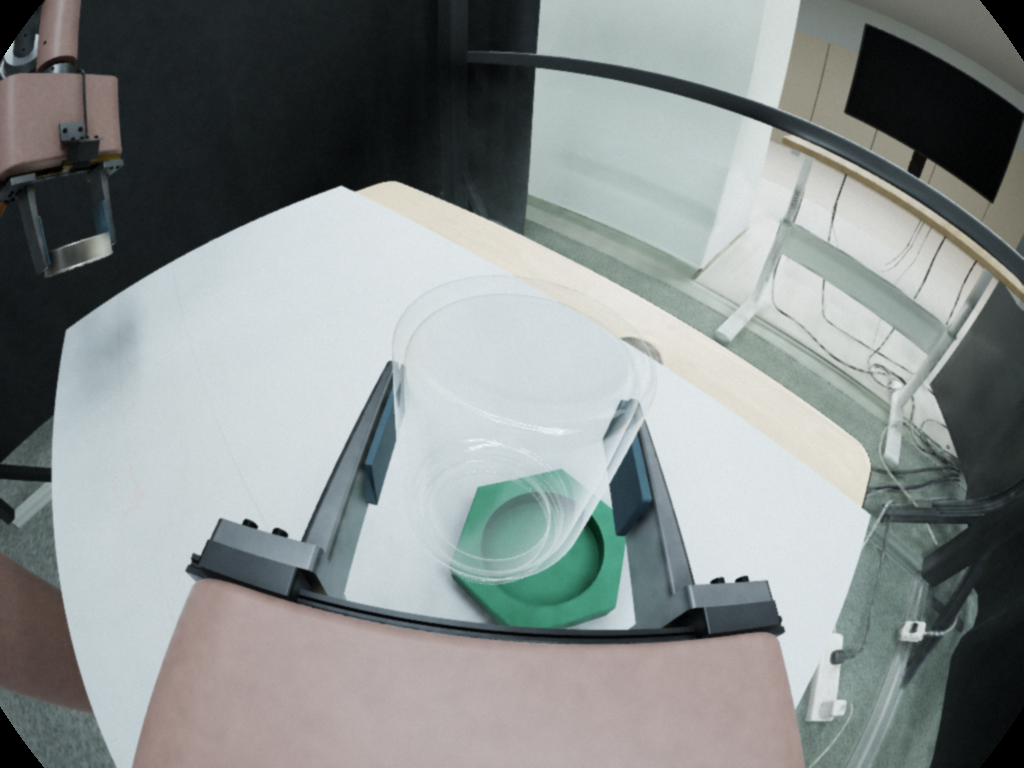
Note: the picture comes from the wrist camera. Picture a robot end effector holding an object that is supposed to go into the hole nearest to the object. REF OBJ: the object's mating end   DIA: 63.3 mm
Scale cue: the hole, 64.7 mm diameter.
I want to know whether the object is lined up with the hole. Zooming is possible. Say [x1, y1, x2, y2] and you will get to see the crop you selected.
[290, 240, 740, 690]
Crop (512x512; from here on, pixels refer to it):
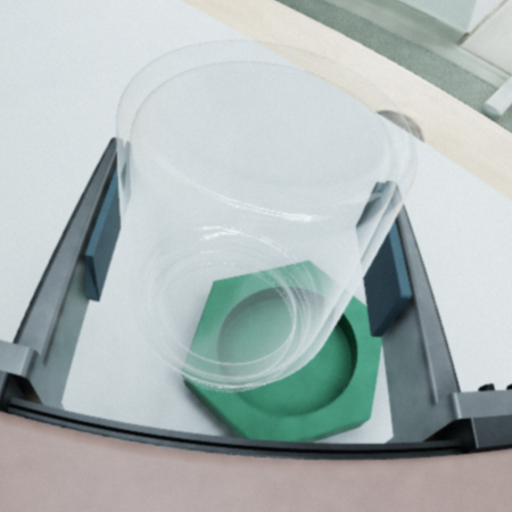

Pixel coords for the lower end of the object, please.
(225, 322)

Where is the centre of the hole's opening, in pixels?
(288, 347)

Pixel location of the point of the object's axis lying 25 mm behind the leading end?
(233, 287)

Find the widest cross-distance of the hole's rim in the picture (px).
141

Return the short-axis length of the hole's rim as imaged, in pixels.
128

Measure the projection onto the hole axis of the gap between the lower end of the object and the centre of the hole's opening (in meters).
0.0312

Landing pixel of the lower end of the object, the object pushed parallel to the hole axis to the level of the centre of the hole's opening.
(226, 349)

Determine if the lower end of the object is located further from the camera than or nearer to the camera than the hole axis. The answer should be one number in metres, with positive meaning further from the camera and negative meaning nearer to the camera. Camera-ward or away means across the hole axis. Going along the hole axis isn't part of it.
-0.0046

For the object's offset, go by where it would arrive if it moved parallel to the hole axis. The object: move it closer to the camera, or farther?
Farther

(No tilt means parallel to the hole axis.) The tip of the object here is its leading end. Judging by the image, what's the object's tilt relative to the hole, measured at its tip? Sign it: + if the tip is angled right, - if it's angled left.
-6°

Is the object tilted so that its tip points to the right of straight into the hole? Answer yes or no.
no

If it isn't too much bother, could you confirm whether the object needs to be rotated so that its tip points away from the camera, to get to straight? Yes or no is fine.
Yes

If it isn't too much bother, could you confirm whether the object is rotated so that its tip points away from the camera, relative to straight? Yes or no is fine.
No
